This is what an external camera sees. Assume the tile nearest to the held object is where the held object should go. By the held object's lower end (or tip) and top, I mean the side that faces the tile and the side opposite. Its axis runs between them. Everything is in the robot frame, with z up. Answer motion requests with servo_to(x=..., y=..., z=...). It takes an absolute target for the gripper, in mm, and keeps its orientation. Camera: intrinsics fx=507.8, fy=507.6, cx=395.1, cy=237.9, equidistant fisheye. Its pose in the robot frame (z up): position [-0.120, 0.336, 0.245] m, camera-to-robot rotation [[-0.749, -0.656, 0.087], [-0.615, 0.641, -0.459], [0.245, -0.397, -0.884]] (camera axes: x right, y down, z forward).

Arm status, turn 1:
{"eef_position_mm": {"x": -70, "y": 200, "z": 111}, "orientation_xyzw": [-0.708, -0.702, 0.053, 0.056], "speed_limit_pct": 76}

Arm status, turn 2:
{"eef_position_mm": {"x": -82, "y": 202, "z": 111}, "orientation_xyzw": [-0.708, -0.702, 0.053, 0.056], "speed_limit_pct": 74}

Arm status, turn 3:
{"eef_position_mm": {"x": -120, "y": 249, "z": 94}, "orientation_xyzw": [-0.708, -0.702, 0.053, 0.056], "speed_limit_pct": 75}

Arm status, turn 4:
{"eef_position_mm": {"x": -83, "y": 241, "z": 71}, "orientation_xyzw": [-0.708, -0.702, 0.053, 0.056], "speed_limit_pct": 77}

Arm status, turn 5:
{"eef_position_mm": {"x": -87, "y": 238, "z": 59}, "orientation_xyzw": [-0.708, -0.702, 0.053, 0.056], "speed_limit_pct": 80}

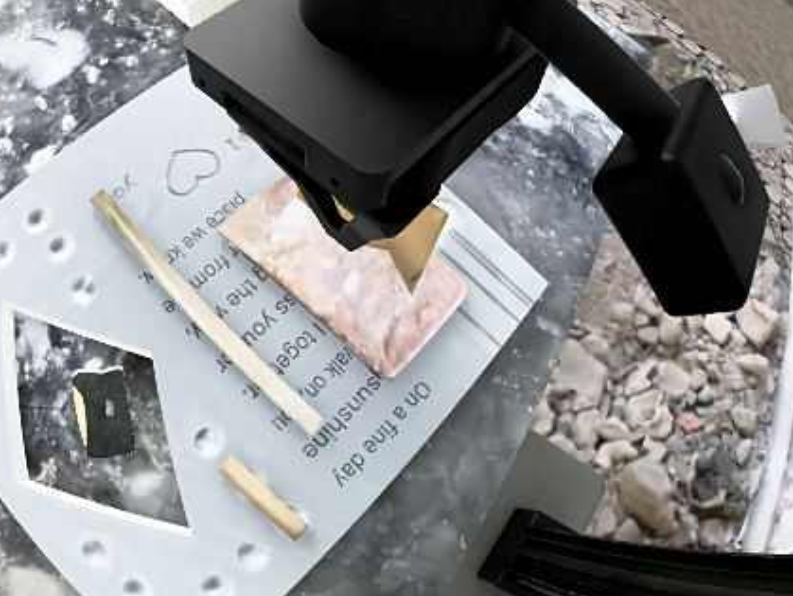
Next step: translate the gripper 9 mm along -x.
servo_to(x=-96, y=238, z=59)
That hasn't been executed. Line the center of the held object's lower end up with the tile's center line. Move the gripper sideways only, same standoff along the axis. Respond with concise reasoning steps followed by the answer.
Now at {"x": -87, "y": 238, "z": 59}
Move by {"x": 1, "y": 10, "z": 0}
x: -87 + 1 = -86
y: 238 + 10 = 248
z: 59 + 0 = 59
Answer: servo_to(x=-86, y=248, z=59)
